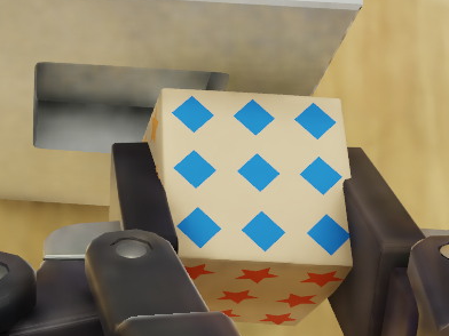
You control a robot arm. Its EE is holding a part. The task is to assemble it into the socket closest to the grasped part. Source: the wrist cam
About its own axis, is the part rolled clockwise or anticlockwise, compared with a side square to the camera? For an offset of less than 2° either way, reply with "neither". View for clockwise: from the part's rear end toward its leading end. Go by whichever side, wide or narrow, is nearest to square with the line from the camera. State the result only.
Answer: clockwise
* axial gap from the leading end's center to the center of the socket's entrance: 6 mm
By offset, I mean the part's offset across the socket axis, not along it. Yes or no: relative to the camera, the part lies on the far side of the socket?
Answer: No
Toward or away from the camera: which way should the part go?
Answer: Away from the camera
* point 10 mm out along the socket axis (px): x=122, y=161
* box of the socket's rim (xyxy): [32, 61, 232, 158]
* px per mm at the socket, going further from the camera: 2.6
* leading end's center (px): x=229, y=131
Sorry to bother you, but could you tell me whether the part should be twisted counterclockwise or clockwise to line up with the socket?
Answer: Counterclockwise
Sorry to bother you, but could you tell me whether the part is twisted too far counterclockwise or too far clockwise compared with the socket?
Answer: Clockwise
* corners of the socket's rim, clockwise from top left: x=34, y=61, x=232, y=72, x=198, y=158, x=32, y=148
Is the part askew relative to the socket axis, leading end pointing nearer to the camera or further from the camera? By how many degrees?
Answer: 1° further
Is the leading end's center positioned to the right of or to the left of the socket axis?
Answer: right
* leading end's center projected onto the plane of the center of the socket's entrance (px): x=228, y=100
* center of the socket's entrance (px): x=123, y=113
